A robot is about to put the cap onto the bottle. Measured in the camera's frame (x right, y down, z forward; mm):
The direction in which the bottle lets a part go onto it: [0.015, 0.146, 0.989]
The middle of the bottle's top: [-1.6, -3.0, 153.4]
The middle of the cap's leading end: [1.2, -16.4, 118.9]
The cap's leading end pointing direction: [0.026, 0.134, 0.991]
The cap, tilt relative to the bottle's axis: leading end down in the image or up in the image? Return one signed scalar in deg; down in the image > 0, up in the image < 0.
-1

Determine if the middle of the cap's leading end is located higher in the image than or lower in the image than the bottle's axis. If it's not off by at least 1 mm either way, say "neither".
higher

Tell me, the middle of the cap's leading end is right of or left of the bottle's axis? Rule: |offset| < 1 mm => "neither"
right
